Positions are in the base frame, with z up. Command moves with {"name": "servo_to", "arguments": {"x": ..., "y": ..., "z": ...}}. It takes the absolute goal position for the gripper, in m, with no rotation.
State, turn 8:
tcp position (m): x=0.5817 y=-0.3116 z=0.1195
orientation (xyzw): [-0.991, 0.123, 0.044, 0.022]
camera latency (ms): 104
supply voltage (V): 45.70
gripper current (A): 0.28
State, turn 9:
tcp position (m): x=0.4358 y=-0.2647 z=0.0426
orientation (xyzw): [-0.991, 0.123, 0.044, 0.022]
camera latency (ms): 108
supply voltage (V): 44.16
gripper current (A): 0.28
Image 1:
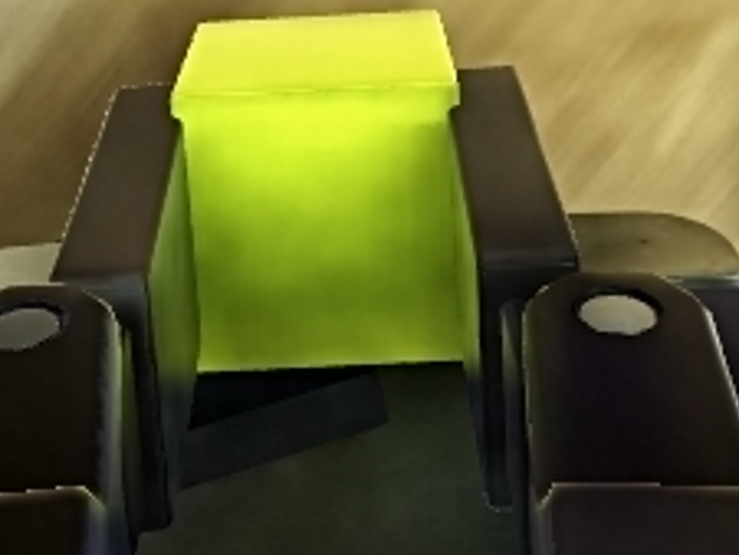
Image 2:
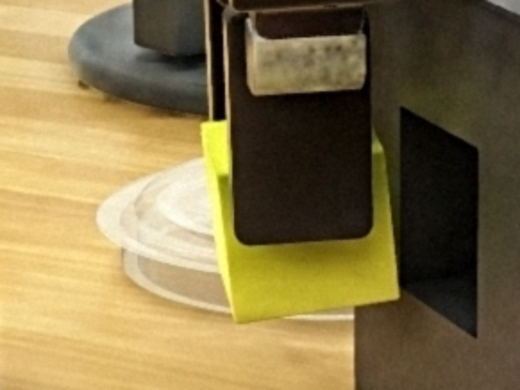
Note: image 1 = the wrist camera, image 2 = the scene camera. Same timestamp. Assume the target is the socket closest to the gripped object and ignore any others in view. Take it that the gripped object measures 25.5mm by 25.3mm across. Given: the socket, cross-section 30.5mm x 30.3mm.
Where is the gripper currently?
x=0.4358 y=-0.2647 z=0.0426

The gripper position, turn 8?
x=0.5817 y=-0.3116 z=0.1195
